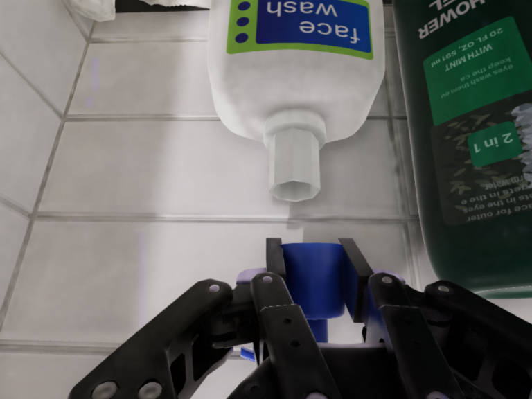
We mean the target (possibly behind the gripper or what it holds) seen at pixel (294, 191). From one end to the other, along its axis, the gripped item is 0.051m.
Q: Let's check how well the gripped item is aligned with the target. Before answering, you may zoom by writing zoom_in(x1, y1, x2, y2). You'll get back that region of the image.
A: zoom_in(200, 130, 460, 390)
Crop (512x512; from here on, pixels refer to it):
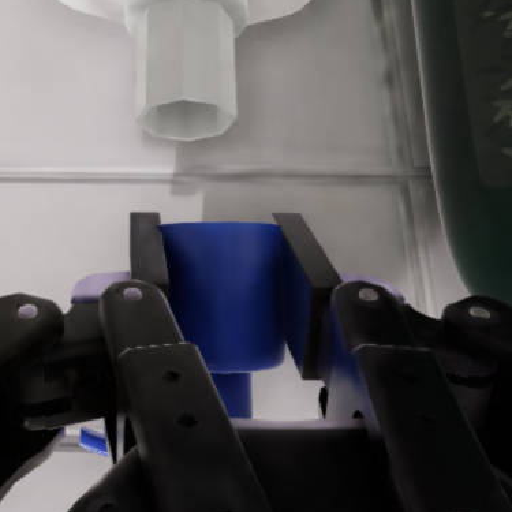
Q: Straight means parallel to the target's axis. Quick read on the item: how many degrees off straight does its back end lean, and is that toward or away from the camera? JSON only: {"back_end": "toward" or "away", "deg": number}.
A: {"back_end": "away", "deg": 13.4}
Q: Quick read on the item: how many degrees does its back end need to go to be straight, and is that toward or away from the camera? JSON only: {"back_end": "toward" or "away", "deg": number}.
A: {"back_end": "toward", "deg": 13.4}
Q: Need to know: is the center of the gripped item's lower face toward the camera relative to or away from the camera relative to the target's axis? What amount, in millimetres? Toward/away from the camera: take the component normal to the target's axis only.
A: Away, 3 mm
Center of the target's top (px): [185, 120]
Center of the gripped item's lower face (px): [216, 226]
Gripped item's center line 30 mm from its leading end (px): [219, 359]
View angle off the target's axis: 64.2°
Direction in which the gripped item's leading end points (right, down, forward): [0.00, -0.98, 0.19]
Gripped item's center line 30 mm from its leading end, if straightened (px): [219, 359]
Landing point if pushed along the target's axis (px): [214, 124]
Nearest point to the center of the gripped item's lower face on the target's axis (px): [186, 222]
